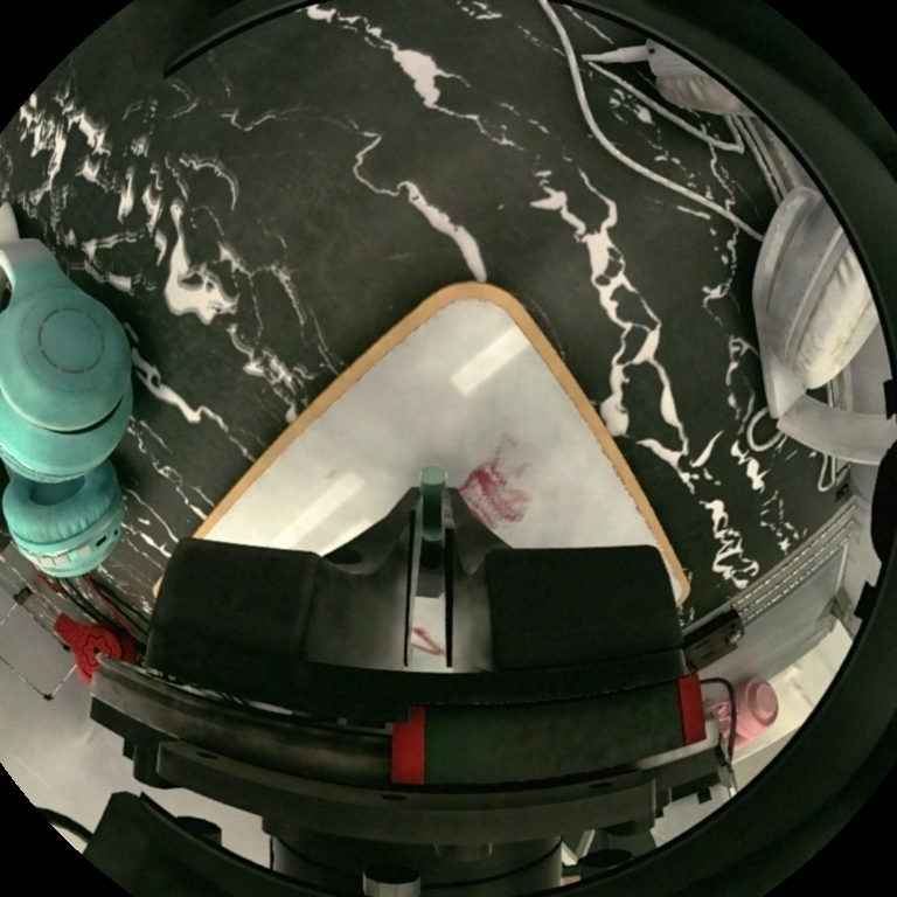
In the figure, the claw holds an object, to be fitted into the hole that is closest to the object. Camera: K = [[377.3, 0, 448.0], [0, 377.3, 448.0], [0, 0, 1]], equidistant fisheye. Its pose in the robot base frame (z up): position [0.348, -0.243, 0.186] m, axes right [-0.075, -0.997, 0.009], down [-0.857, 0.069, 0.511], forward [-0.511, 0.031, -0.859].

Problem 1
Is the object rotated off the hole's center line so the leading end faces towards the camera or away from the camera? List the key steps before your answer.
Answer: Leading end at (433, 531)
30 mm back along its center line: (433, 473)
If it were straight, that would be at (438, 486)
The difference has a component of 13.2 px away from the camera
At about 2.05 px/mm, that's 13.2 / 2.05 = 6.4 mm
Its rear end leans asin(6.4 / 30) = 12° that way, so its leading end points towards the camera
Final answer: towards
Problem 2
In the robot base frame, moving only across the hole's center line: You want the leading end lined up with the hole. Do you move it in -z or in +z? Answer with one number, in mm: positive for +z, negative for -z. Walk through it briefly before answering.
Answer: Move right ≈ 0.4 mm, along [-0.19, -0.98, 0.06]
Move away from the camera ≈ 0.0 mm, along [0.22, -0.10, -0.97]
z: 0.4 × 0.06 + 0.0 × -0.97 = 0.0 mm
Final answer: 0.0
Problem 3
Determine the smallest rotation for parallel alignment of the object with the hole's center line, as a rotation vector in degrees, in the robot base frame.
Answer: [-1, -13, -4]
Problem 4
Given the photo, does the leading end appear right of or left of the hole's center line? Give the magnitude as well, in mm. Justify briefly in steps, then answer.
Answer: Leading end at (433, 531), hole at (431, 555)
Gap along the axis ≈ 20.9 mm
Pushed straight in, it lands at (430, 555)
Its miss has a component of 0.8 px left
Scale that way ≈ 2.14 px/mm
Offset = 0.8 / 2.14 = 0.4 mm
Final answer: 0.4 mm left
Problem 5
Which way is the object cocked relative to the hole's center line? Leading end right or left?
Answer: right
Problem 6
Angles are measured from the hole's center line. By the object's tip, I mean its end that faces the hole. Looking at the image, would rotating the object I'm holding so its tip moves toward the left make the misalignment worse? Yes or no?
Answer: No
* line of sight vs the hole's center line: 29 deg
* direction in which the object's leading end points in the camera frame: [-0.02, 0.85, 0.52]
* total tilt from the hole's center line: 13 deg
